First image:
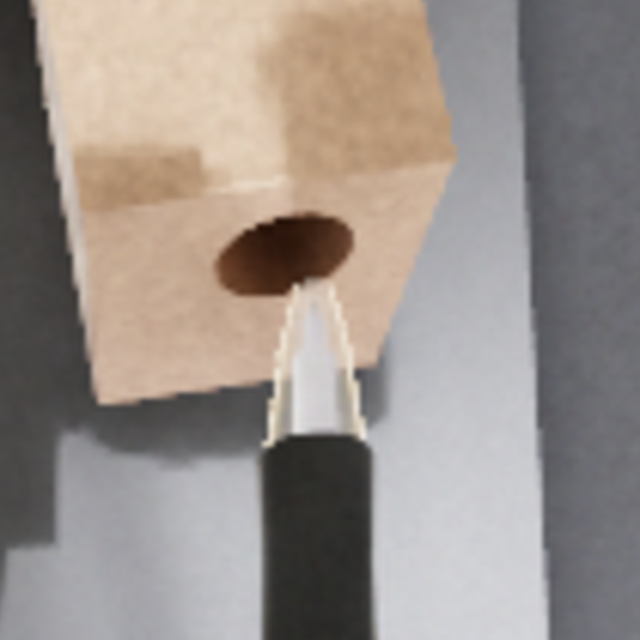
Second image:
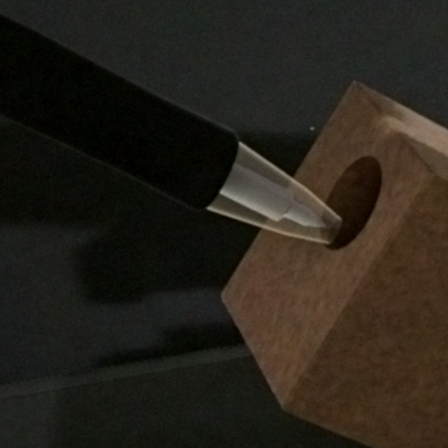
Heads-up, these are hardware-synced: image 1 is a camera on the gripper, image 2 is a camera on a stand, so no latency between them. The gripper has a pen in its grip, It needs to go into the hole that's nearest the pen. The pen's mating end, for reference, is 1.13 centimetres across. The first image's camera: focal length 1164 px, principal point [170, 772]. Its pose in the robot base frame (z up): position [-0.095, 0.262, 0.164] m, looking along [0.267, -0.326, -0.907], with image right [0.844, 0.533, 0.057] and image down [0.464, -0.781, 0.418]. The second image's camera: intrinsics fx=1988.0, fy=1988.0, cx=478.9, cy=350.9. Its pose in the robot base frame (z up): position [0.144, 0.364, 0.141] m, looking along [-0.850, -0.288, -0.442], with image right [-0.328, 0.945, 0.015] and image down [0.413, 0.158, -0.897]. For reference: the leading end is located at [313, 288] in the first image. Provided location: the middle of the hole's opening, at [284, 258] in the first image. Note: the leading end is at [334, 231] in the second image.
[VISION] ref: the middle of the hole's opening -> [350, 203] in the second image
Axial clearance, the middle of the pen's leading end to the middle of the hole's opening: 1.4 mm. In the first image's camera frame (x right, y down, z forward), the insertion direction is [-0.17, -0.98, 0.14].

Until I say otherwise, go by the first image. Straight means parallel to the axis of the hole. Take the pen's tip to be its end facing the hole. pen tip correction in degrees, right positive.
-10
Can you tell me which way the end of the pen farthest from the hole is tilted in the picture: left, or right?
Left
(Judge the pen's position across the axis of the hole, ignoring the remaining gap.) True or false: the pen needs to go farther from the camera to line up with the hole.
False
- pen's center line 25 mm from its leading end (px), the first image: [317, 532]
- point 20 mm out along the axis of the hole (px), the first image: [323, 453]
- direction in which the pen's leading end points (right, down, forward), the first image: [0.00, -0.99, 0.12]
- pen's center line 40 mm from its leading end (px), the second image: [53, 90]
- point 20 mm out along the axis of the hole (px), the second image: [222, 139]
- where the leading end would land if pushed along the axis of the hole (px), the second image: [343, 235]
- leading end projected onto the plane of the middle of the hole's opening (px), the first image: [310, 274]
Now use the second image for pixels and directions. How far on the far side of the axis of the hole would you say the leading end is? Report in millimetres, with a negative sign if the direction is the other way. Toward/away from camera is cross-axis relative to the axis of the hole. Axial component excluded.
-2
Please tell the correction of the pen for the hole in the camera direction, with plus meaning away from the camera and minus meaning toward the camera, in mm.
+2 mm
